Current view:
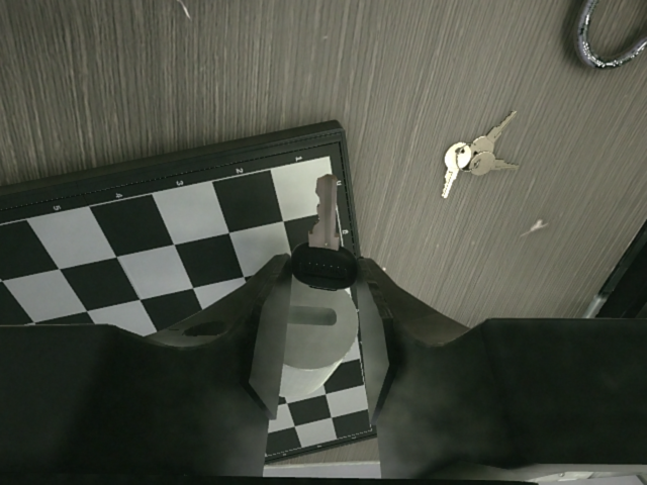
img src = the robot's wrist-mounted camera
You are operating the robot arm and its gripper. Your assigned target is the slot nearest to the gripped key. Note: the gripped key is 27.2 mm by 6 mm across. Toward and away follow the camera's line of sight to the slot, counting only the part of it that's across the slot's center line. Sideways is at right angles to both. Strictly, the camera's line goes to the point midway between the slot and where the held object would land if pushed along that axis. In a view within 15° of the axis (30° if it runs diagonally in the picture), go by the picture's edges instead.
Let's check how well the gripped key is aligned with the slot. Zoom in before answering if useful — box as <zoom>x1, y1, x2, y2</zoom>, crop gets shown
<zoom>260, 150, 520, 410</zoom>
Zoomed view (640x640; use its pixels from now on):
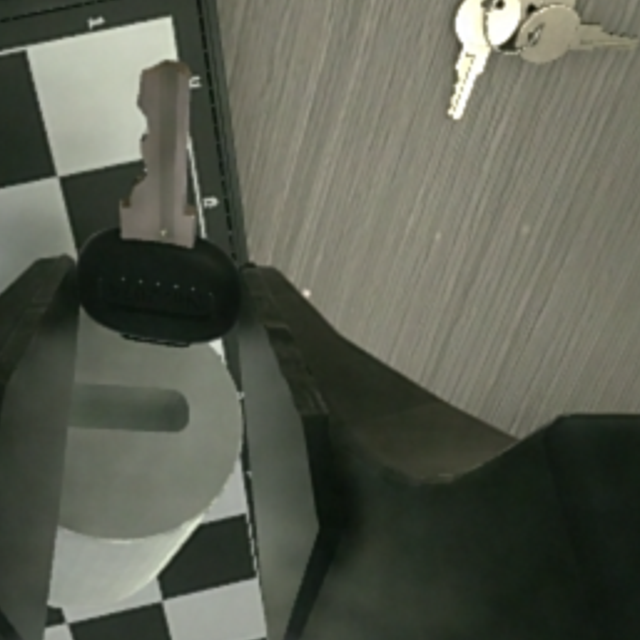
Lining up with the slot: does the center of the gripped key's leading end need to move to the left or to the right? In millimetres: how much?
Left, 1.6 mm
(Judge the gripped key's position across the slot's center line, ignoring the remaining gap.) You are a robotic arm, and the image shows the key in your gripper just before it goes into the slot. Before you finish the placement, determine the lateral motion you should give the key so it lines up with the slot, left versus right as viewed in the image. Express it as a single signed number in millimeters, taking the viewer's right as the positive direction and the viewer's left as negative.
-1.6 mm
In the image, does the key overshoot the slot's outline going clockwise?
Yes.
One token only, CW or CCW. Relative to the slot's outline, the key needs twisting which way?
CCW
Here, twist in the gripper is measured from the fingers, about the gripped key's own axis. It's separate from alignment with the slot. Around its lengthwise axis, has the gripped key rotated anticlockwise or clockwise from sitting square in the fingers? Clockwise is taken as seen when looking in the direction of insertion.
Clockwise
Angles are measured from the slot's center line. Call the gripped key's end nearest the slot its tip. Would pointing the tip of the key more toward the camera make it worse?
No
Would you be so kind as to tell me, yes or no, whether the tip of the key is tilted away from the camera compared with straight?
Yes
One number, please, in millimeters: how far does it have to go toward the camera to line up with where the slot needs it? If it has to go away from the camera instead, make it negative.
+0.9 mm
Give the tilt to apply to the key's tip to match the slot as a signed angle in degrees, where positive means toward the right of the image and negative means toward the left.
-12°
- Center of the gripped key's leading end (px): [157, 332]
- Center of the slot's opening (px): [114, 407]
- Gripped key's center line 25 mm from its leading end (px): [158, 250]
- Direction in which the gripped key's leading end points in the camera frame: [0.00, 0.59, 0.81]
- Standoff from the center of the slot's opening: 30.4 mm
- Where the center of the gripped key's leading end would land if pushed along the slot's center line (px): [123, 406]
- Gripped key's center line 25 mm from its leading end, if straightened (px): [195, 251]
